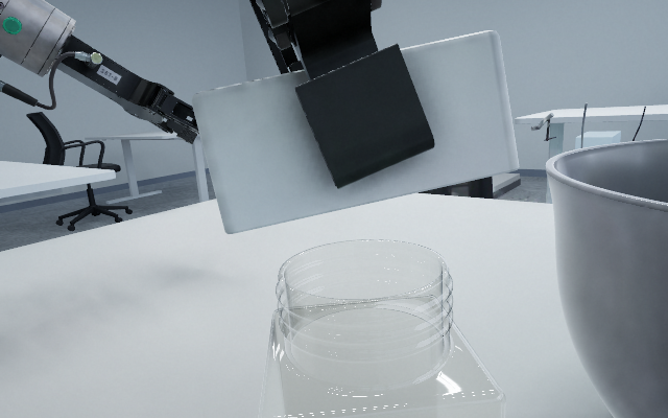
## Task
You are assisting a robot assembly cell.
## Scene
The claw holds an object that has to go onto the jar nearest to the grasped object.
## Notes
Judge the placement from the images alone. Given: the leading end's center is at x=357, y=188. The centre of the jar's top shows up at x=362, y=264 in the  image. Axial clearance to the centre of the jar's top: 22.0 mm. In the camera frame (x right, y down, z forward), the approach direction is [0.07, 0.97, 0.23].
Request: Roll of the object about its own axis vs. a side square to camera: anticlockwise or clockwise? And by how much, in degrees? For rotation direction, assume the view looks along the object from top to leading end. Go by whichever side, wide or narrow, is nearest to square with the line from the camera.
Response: 5° anticlockwise
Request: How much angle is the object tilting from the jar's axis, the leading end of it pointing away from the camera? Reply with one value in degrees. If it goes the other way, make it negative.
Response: -4
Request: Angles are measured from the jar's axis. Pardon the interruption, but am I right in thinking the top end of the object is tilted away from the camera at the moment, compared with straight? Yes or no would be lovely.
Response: Yes
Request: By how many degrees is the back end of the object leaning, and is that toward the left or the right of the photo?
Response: 9°, toward the left.
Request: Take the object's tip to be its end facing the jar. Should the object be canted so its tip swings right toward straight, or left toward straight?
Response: Left
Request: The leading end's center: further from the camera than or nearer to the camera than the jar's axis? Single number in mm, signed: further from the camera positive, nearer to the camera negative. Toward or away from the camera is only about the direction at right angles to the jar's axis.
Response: -4.4
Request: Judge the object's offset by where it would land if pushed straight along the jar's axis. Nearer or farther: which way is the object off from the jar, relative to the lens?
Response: Nearer
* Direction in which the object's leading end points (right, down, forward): [0.21, 0.97, 0.15]
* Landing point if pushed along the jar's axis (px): x=362, y=270
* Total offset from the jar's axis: 4.4 mm
